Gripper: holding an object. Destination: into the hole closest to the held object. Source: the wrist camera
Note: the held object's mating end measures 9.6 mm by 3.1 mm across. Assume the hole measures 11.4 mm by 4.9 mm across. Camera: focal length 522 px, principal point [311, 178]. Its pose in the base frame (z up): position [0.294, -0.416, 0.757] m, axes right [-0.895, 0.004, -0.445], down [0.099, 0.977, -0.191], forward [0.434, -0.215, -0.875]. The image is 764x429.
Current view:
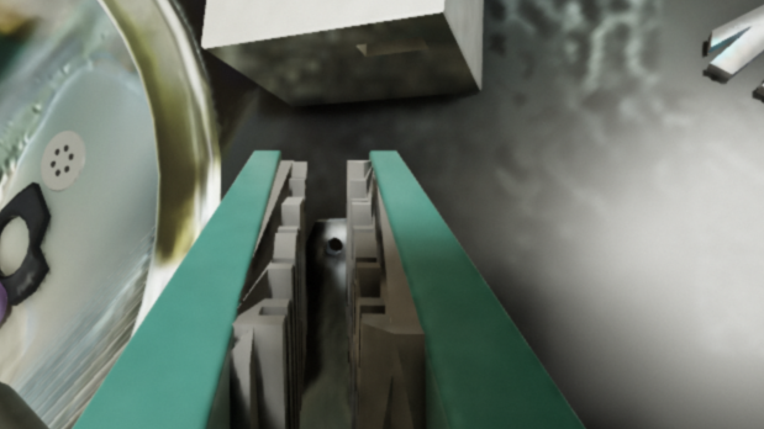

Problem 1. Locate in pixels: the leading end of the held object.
[337, 218]
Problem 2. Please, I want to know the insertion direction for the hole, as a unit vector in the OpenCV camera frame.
[0.08, -0.98, 0.18]
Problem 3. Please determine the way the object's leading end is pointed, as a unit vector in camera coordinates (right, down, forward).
[0.07, -1.00, -0.07]
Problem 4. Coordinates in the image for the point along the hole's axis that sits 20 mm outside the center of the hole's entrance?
[386, 161]
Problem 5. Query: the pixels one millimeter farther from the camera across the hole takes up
2.5
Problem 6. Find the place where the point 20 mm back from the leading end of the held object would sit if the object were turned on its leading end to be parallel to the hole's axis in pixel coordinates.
[328, 350]
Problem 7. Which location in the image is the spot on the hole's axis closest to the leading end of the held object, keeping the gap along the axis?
[382, 223]
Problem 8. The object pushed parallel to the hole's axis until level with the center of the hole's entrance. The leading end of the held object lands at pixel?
[349, 39]
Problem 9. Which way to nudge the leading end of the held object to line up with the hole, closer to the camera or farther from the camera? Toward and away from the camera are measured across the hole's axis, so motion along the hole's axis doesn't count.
farther
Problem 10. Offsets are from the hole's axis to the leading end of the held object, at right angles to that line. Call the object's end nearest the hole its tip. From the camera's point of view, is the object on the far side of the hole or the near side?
The near side
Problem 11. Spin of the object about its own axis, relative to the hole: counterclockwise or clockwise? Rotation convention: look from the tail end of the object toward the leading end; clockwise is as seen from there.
clockwise
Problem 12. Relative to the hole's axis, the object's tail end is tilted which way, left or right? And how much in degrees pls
0.7 deg left
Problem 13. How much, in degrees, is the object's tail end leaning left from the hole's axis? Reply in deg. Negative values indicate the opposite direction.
0.7
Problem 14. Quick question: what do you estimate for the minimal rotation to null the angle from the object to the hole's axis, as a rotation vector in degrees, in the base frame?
[13, -1, 6]
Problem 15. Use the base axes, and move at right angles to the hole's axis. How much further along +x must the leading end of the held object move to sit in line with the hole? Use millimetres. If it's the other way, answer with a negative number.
-5.8
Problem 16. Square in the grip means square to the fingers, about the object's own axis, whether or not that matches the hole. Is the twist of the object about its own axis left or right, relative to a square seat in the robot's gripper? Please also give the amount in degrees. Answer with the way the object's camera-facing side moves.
12.5 deg left
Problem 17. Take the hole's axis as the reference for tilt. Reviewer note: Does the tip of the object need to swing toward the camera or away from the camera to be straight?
The tip needs to swing 13.9° away from the camera.
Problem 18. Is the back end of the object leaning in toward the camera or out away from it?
away
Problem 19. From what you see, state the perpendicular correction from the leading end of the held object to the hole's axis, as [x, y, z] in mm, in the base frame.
[-5.8, 0.5, -5.0]
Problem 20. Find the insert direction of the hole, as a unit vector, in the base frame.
[-0.09, -1.00, 0.00]
